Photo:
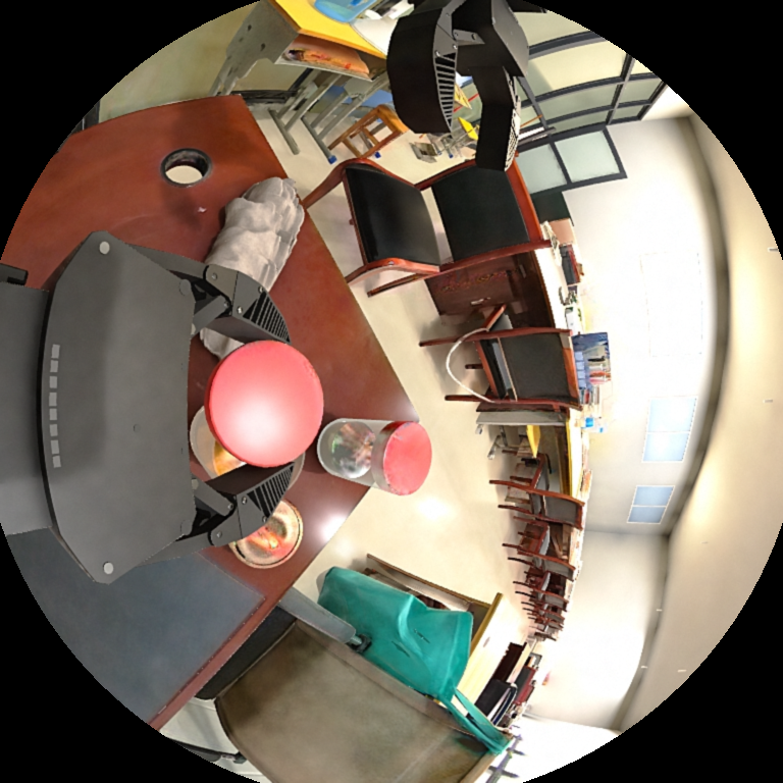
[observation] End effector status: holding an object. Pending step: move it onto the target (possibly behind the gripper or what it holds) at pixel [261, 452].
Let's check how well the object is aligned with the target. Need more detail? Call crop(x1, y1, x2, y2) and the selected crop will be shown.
crop(30, 290, 400, 660)
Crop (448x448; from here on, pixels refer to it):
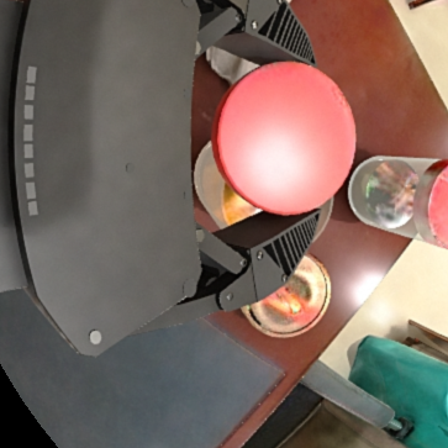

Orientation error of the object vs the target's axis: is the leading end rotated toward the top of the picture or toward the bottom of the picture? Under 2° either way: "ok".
ok

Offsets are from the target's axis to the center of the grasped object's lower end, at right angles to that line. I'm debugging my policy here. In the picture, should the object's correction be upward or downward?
Downward

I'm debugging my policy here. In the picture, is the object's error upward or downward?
Upward

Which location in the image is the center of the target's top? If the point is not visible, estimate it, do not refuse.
(280, 197)

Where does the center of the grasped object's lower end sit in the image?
(280, 137)

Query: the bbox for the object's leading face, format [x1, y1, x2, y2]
[211, 66, 341, 209]

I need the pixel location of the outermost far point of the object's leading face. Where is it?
(340, 153)

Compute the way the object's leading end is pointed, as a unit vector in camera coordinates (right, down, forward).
[-0.72, 0.03, 0.69]

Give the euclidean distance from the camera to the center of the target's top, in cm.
18.4 cm

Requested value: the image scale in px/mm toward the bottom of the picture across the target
1.9

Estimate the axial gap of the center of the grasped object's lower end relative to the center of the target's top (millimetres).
4.6

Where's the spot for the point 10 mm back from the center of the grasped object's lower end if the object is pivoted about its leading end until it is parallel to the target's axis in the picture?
(287, 137)

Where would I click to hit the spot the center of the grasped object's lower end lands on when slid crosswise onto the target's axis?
(283, 198)

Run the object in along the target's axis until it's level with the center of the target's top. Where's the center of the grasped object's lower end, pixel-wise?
(278, 137)
